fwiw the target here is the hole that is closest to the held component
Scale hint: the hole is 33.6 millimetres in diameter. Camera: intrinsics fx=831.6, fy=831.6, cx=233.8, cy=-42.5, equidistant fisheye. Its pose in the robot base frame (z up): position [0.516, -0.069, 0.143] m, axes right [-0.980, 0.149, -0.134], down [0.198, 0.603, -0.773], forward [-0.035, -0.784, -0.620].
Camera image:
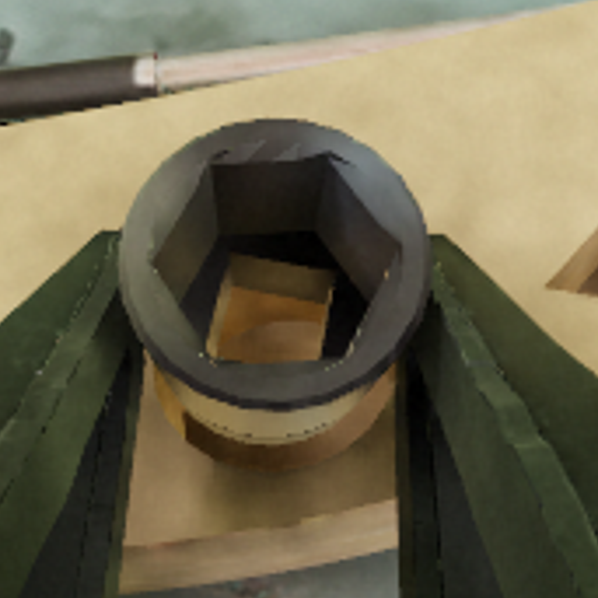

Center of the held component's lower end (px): (269, 340)
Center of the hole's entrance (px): (273, 356)
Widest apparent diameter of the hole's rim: 246 px
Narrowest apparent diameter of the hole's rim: 215 px
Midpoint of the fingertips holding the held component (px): (273, 275)
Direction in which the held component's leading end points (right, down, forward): [0.02, 0.62, 0.79]
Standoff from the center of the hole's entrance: 6.3 mm
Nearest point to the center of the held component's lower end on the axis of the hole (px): (269, 338)
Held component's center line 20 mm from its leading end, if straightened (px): (251, 267)
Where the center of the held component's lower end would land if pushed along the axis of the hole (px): (273, 358)

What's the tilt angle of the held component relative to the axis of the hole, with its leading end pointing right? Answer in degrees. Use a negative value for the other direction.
-4

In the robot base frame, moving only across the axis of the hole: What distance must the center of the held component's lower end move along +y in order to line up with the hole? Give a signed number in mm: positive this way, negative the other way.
-0.3

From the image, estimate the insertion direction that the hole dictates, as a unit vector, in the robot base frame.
[0.00, 0.00, -1.00]

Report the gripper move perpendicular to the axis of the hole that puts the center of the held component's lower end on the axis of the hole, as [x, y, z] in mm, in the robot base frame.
[0.0, -0.3, 0.0]

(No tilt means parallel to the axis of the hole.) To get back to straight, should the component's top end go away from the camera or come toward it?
Away

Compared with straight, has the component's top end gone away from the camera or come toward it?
Toward
